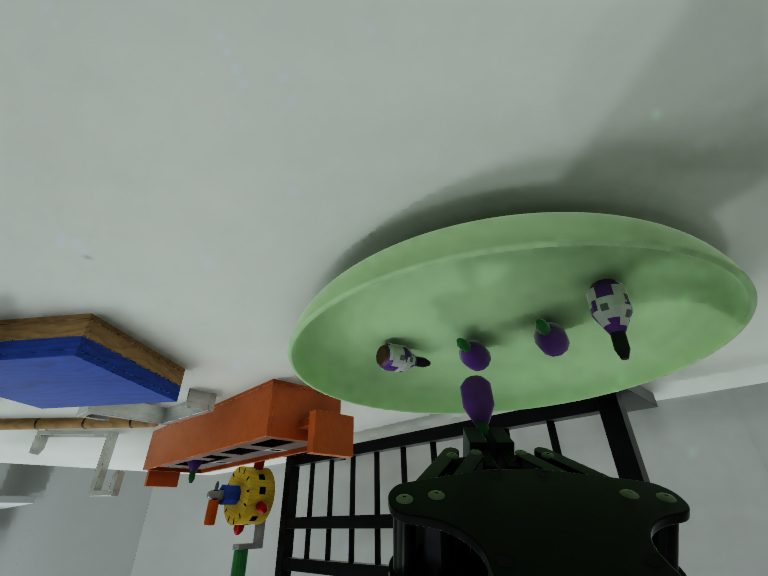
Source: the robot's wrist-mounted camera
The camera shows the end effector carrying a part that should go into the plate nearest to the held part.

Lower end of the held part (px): [474, 380]
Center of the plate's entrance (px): [495, 366]
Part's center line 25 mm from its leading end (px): [482, 429]
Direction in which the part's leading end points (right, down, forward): [-0.01, -0.77, 0.64]
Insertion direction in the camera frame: [-0.02, -0.86, 0.51]
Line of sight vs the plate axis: 71.7°
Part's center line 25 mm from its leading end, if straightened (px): [481, 431]
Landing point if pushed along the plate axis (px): [474, 376]
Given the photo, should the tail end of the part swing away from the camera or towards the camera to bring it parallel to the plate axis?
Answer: Away
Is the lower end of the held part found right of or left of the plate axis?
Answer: Left
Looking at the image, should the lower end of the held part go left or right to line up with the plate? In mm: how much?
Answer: Right, 11 mm
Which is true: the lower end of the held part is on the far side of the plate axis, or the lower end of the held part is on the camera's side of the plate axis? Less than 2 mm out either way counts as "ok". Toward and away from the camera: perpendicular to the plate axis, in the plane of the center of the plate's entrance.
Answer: Far side
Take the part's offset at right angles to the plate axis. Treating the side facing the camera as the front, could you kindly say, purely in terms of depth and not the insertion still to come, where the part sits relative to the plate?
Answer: Behind it
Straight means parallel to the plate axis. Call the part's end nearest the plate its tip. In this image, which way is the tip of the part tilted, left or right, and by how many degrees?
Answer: Left, 1.5 degrees
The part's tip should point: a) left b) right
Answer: b
